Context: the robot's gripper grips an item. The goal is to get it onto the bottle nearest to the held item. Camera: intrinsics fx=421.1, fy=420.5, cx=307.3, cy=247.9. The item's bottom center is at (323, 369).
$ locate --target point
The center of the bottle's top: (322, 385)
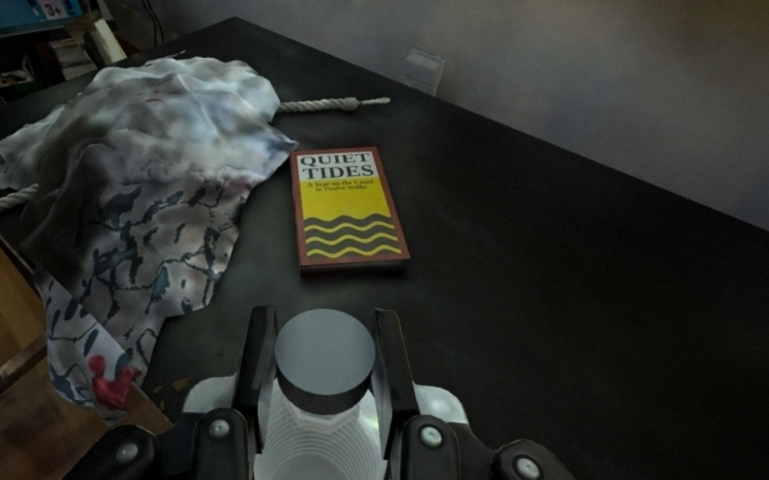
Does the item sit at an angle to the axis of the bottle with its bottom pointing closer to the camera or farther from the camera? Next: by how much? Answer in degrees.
closer, 6°
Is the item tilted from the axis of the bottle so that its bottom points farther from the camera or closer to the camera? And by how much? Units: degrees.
closer, 6°
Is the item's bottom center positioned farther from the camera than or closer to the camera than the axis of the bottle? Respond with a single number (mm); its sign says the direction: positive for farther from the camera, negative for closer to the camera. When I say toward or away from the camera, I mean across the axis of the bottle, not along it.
3.8
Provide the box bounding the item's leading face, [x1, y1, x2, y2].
[276, 331, 370, 415]
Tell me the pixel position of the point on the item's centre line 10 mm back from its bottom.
(324, 351)
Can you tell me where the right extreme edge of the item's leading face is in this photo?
(370, 375)
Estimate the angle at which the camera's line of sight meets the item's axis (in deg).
31°
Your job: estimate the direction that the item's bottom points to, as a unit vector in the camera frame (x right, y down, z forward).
[0.00, 0.73, 0.68]
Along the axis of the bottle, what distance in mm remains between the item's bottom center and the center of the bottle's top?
3.3 mm
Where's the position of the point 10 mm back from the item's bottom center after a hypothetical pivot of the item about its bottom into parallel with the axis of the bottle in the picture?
(325, 355)
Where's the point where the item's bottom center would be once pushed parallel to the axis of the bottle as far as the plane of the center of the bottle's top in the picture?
(323, 374)
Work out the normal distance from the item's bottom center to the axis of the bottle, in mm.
3.8 mm
